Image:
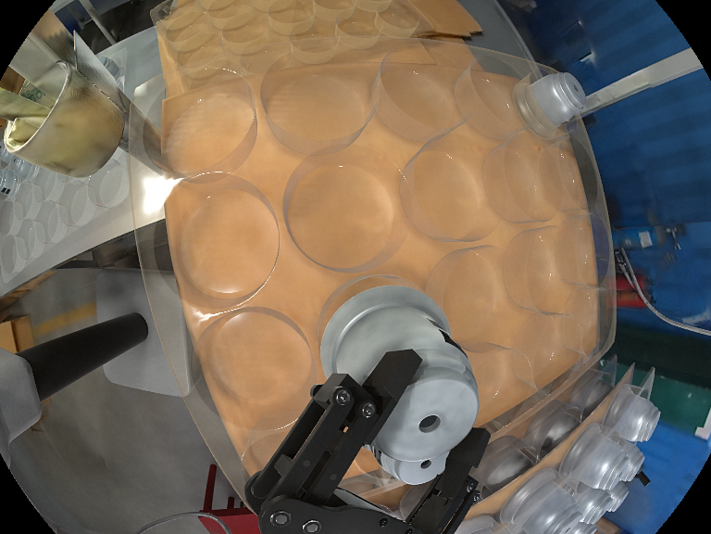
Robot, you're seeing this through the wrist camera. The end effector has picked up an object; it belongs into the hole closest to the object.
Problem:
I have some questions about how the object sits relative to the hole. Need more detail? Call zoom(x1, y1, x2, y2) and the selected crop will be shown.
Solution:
zoom(230, 190, 510, 470)
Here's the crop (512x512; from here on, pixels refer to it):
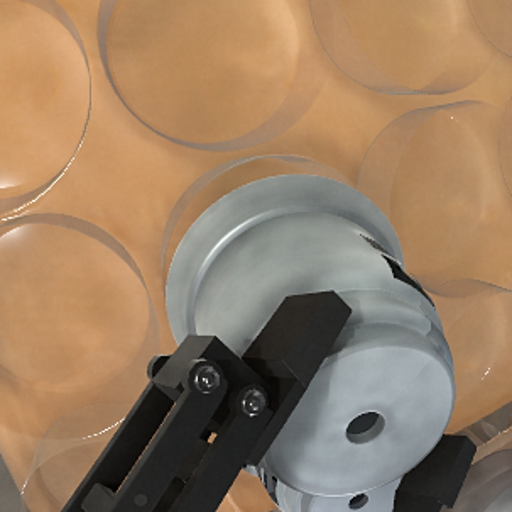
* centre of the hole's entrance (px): [281, 273]
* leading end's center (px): [289, 293]
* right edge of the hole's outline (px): [385, 263]
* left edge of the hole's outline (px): [162, 280]
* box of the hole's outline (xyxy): [162, 157, 384, 378]
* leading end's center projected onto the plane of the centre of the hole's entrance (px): [269, 274]
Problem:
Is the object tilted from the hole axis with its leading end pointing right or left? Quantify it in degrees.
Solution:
right, 6 degrees
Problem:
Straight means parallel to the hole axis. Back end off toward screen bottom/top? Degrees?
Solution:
Toward screen bottom, 6°
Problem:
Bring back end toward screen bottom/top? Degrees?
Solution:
Toward screen top, 6°
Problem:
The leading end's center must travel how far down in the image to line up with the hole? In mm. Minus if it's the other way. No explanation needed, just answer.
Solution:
-0.1
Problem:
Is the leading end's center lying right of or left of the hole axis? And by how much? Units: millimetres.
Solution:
left, 5.5 mm
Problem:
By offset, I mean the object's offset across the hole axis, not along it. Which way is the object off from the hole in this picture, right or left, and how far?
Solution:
Left, 5.5 mm
